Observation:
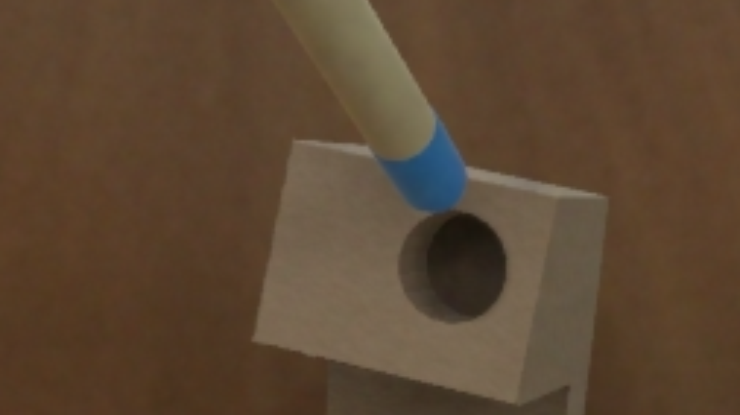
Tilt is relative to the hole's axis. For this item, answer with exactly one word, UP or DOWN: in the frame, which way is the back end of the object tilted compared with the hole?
UP
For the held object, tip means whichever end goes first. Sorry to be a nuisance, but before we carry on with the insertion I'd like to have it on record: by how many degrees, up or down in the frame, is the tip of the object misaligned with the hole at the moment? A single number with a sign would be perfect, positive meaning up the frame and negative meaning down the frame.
-26°
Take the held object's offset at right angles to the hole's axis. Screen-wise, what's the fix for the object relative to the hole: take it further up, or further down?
Take it further down on the screen.
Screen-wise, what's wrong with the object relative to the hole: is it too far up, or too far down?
It's too far up on the screen.
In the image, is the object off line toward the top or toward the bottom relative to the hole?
Toward the top
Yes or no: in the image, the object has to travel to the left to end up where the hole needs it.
Yes
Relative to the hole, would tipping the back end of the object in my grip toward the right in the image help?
Yes
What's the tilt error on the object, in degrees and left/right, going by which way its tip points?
2° right
